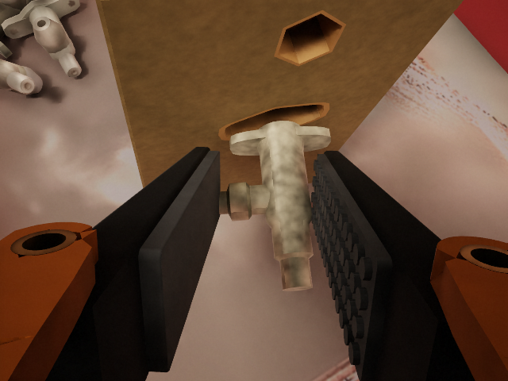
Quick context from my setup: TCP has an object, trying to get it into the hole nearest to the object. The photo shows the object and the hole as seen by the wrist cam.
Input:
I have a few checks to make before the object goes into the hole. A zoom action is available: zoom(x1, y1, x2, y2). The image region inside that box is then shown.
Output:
zoom(130, 50, 420, 340)
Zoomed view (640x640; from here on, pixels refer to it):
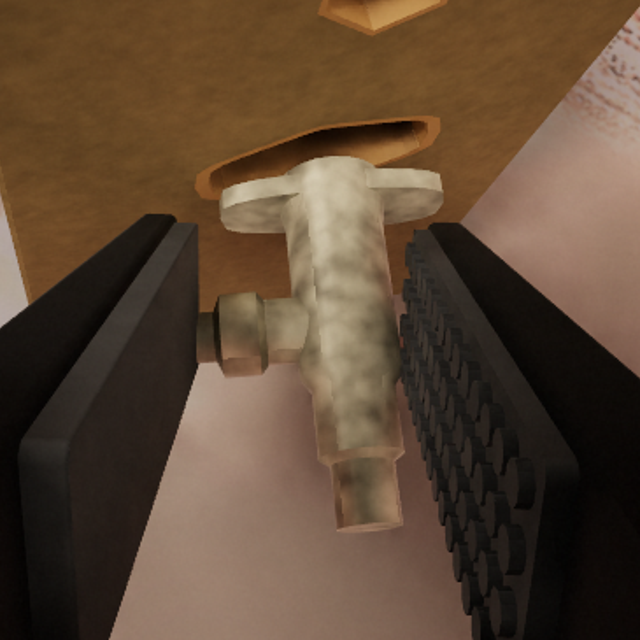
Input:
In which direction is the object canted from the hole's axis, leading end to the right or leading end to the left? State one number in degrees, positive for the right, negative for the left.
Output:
9
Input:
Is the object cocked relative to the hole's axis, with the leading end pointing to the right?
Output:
Yes
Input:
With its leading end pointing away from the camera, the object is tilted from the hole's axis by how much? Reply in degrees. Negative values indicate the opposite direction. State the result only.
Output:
5
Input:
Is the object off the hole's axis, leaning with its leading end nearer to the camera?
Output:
No
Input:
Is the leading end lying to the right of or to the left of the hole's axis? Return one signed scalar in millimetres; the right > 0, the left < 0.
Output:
0.4
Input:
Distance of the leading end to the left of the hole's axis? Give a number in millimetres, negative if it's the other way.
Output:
-0.4
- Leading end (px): [329, 184]
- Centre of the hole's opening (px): [318, 159]
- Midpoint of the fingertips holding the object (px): [299, 301]
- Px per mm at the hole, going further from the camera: 3.2
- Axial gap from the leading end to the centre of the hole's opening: 4.2 mm
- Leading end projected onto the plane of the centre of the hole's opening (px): [321, 159]
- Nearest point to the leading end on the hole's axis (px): [326, 183]
